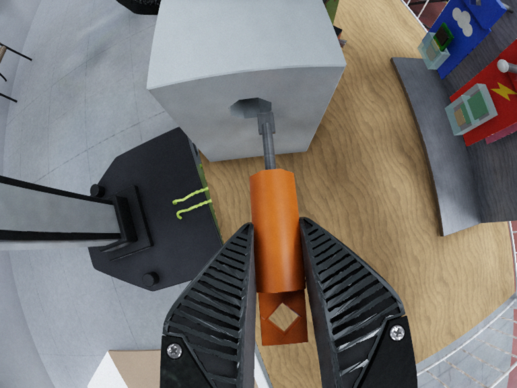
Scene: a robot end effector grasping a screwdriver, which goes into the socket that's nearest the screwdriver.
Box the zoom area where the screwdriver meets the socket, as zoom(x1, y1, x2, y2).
zoom(170, 30, 360, 220)
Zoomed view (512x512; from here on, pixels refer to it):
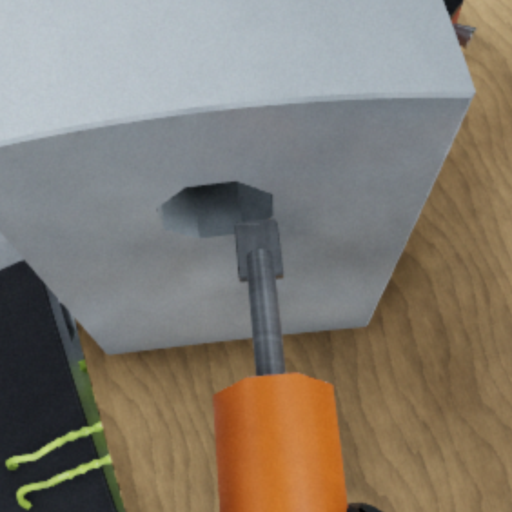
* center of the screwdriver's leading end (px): [255, 221]
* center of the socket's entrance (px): [216, 211]
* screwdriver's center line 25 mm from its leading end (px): [267, 338]
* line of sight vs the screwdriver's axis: 53 deg
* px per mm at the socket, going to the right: 5.4
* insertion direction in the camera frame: [-0.10, -0.99, 0.14]
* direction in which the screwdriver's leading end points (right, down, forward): [-0.07, -0.94, 0.32]
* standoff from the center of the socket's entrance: 2 mm
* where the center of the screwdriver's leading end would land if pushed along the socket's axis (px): [254, 213]
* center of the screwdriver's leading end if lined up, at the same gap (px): [217, 219]

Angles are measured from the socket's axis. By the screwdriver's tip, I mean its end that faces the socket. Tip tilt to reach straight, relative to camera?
11° toward the camera.

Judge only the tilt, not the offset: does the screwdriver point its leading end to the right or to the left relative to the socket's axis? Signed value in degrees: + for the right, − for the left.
1
